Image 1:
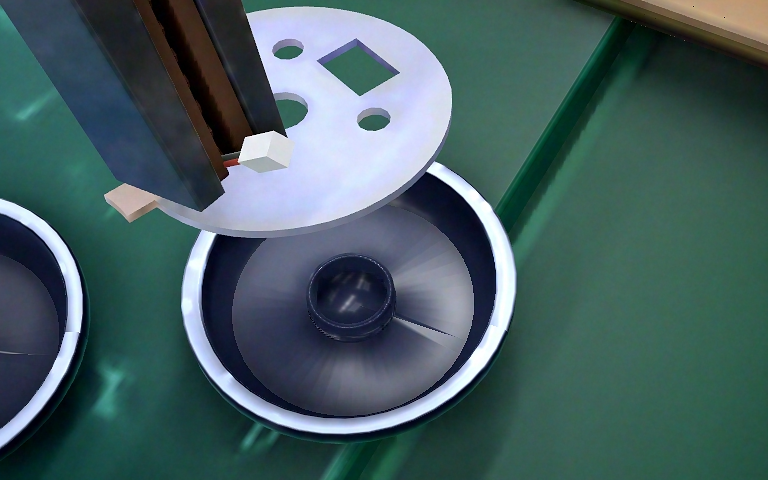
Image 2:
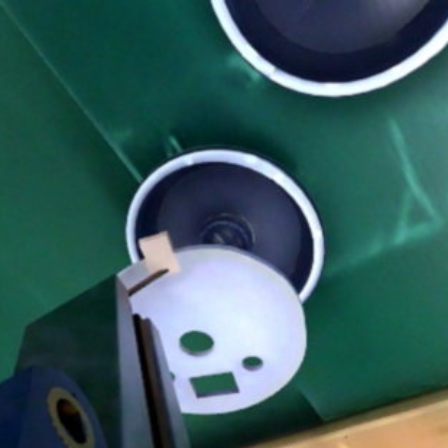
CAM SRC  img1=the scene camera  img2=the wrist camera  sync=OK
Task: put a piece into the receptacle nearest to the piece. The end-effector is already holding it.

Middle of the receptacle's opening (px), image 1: [347, 279]
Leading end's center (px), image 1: [273, 124]
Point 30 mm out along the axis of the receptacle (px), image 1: [328, 195]
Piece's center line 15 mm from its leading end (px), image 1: [260, 54]
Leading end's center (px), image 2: [193, 334]
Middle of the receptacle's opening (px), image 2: [221, 251]
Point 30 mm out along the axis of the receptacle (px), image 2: [201, 303]
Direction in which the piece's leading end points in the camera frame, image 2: [0.08, -0.70, 0.71]
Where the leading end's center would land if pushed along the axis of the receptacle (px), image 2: [230, 235]
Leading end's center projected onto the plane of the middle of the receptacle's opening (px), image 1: [314, 279]
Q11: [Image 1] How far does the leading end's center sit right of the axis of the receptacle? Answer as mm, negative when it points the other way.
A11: -6.3
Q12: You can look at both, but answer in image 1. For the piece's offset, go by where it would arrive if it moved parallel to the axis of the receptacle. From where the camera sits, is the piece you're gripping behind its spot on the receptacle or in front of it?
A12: Behind
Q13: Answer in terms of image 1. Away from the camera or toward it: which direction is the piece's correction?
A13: Toward the camera.
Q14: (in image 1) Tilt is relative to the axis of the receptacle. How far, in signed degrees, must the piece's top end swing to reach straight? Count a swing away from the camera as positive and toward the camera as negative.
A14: -8.8°
